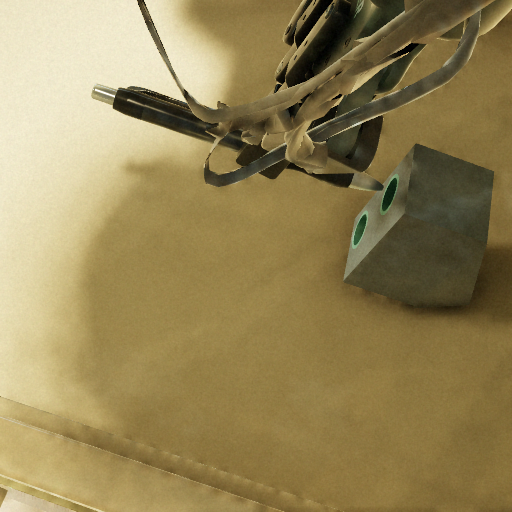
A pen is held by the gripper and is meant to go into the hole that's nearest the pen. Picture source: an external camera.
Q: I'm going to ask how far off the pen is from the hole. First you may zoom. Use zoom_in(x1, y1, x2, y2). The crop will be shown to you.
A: zoom_in(320, 140, 420, 240)
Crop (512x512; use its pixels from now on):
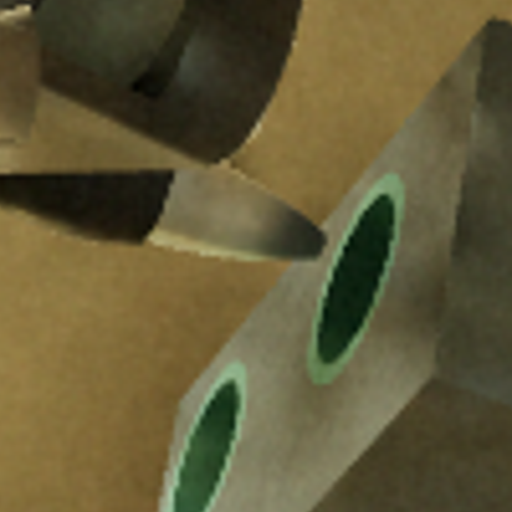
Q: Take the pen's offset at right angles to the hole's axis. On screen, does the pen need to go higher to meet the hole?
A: No
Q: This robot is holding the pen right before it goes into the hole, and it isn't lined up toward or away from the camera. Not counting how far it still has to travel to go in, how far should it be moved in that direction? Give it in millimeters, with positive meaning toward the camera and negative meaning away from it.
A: -7.2 mm
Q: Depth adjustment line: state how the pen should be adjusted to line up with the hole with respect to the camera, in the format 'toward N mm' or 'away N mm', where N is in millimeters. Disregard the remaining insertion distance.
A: away 7.2 mm
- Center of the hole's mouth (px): [355, 279]
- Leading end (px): [324, 247]
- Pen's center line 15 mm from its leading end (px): [175, 197]
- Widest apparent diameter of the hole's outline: 182 px
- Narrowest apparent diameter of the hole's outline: 47 px
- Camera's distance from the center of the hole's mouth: 42.3 cm
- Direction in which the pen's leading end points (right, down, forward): [0.94, 0.30, 0.14]
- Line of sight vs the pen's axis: 76°
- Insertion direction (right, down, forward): [0.94, 0.31, 0.14]
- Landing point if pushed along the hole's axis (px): [381, 267]
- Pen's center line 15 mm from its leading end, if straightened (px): [176, 195]
